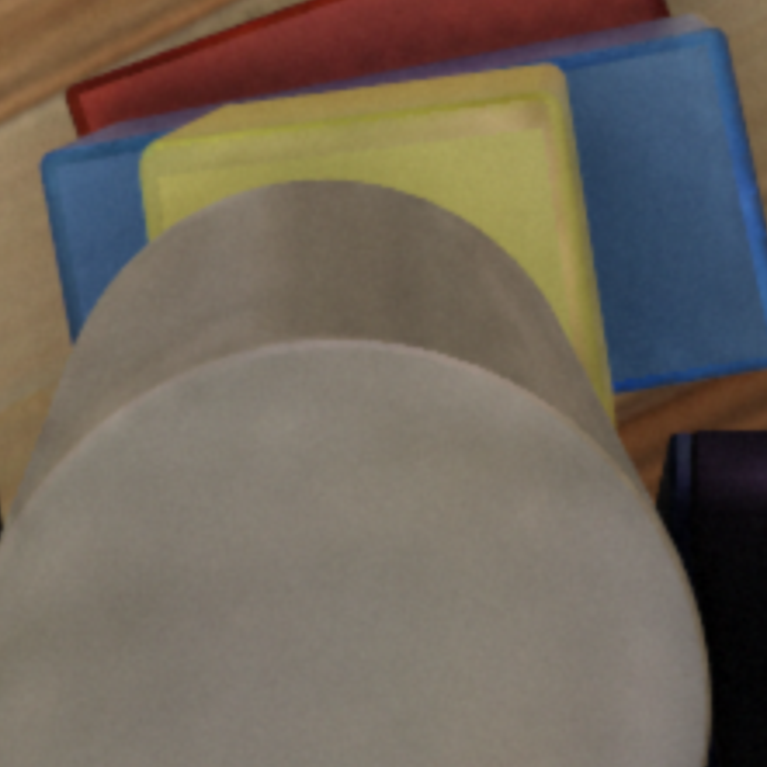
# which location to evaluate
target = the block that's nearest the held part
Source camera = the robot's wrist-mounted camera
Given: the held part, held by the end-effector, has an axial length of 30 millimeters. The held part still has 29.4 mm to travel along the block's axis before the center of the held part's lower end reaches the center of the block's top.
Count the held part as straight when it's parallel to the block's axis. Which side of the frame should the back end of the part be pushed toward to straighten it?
Left
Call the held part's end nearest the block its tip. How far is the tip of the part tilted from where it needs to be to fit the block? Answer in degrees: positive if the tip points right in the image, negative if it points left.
-9°
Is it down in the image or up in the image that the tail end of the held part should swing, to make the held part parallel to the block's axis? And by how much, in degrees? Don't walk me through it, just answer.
4° up
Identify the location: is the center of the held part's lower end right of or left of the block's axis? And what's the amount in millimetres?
0.6 mm right
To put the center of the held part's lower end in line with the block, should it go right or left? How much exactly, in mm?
0.6 mm left
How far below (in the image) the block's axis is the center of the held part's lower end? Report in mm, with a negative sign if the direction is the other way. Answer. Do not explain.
-0.4
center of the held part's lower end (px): [322, 442]
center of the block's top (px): [372, 331]
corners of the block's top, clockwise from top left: [131, 149], [560, 93], [623, 521], [185, 565]
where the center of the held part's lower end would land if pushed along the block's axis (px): [380, 326]
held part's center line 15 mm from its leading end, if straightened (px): [277, 532]
